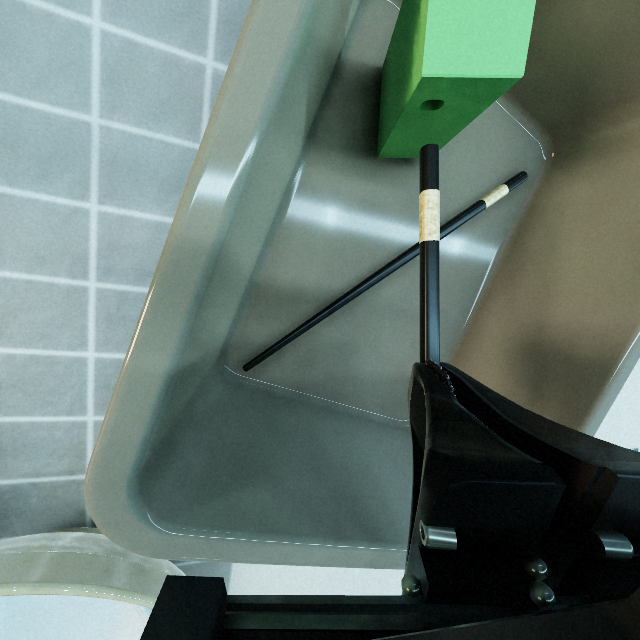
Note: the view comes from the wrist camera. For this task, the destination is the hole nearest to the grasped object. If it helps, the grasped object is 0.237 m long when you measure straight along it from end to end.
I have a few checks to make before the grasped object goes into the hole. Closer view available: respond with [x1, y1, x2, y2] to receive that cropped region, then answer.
[360, 40, 520, 200]
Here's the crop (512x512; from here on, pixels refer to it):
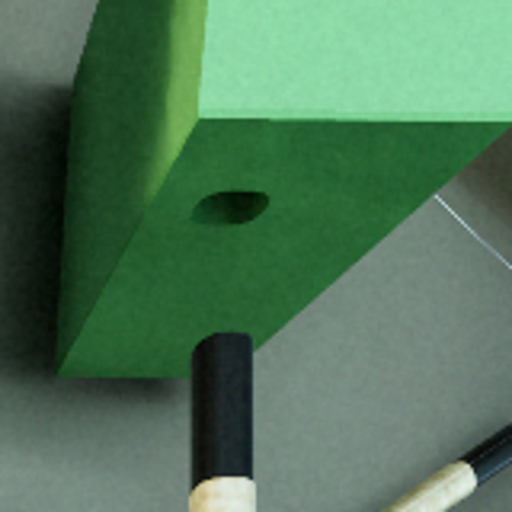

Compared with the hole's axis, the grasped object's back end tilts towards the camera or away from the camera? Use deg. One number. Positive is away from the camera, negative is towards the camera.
-13

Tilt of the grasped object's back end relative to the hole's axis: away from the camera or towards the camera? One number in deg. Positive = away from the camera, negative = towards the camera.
-13

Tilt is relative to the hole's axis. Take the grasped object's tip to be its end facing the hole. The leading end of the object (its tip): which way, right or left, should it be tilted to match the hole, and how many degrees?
Right, 6°

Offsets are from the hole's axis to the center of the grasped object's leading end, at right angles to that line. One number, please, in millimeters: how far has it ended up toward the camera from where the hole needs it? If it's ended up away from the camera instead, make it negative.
-4.8 mm

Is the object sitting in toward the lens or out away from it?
out

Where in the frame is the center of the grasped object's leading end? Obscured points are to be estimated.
(221,344)

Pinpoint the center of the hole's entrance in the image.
(229,208)

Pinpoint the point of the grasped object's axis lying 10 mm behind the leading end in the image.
(221,421)

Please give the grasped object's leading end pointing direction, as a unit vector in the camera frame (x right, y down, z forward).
[0.00, -1.00, 0.00]

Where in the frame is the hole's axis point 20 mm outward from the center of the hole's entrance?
(211,390)

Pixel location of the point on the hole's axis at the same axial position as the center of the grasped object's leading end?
(217,332)

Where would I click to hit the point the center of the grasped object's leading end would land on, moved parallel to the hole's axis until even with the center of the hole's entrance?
(233,226)
